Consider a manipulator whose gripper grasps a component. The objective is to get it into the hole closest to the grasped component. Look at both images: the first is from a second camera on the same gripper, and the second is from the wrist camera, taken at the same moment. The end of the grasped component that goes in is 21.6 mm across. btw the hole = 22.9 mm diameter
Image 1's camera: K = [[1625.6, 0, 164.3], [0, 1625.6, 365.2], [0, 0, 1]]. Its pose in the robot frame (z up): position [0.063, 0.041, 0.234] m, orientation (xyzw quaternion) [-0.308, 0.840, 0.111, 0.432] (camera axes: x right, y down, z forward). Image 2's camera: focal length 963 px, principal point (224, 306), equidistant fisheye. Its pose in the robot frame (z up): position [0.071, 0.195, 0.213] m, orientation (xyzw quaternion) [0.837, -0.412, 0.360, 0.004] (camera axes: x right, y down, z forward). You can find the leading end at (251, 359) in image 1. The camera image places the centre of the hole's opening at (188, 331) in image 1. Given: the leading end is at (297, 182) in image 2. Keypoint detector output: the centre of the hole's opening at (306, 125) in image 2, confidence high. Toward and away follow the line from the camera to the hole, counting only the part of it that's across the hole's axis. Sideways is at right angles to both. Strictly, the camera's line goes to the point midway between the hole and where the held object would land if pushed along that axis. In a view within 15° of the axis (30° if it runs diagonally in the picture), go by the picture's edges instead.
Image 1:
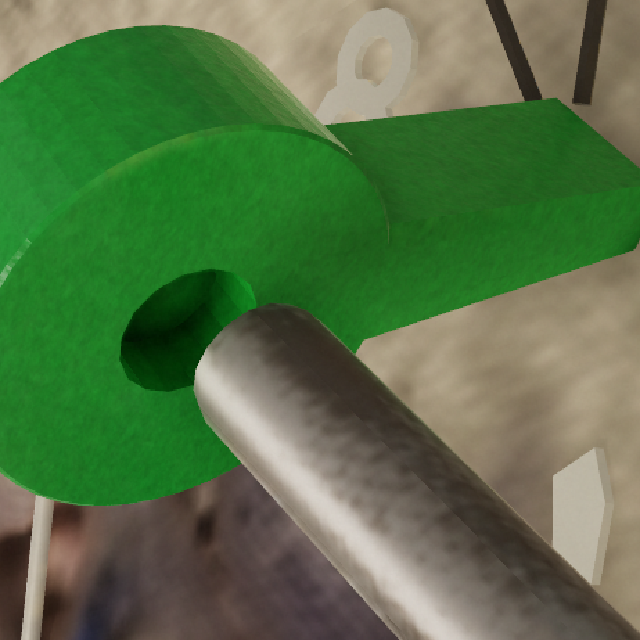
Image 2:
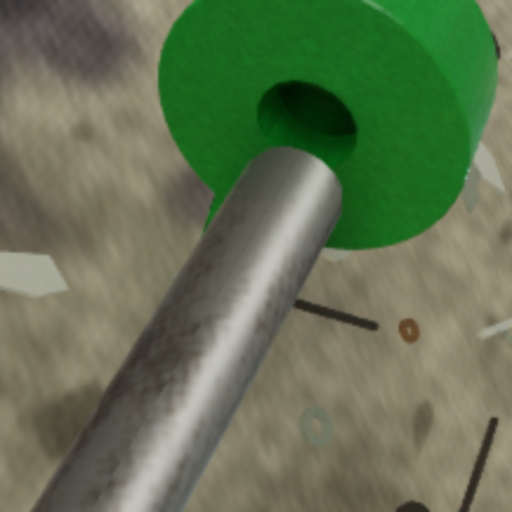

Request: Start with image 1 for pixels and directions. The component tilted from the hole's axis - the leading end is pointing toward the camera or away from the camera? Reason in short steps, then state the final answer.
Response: Leading end at (251, 359)
30 mm back along its center line: (377, 491)
If it were straight, that would be at (358, 497)
The difference has a component of 7.1 px away from the camera
At about 4.17 px/mm, that's 7.1 / 4.17 = 1.7 mm
Its tail end leans asin(1.7 / 30) = 3° that way, so its leading end points toward the camera
=> Toward
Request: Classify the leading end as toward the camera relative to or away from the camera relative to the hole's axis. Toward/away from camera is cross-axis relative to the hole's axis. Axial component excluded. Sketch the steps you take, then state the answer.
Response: Image 1: leading end at (251, 359), hole at (188, 331)
Image 2: leading end at (297, 182), hole at (306, 125)
Let g be the gap along the axis, d the offset away from image 1's camera, and s the offset to the right in image 1
s ≈ 4.9 mm
In image 1 it looks 8.6 mm out along the axis: 0.75 g + 0.66 d - 0.01 s = 8.6
In image 2 it looks 4.7 mm across the axis (right is positive): -0.82 d + 0.58 s = 4.7
Solving: g = 13.5 mm, d = -2.3 mm
=> Toward
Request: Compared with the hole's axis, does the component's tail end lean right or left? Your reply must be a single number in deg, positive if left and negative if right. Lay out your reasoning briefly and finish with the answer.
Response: Leading end at (251, 359)
30 mm back along its center line: (377, 491)
If it were straight, that would be at (358, 497)
The difference has a component of 19.5 px right
At about 7.54 px/mm, that's 19.5 / 7.54 = 2.6 mm
Its tail end leans asin(2.6 / 30) = 5° that way, so its leading end points left
=> -5
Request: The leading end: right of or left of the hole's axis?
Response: Right
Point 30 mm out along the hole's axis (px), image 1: (285, 461)
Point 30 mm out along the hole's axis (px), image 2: (252, 213)
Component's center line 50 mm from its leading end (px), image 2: (188, 371)
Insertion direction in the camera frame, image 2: [0.40, -0.69, 0.60]
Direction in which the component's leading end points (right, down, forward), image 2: [0.43, -0.74, 0.51]
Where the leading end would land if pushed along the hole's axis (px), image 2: (319, 145)
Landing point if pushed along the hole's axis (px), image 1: (208, 304)
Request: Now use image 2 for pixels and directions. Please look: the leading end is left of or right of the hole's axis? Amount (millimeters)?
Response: Right, 4.6 mm
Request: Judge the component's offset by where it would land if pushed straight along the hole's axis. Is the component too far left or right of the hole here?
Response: right
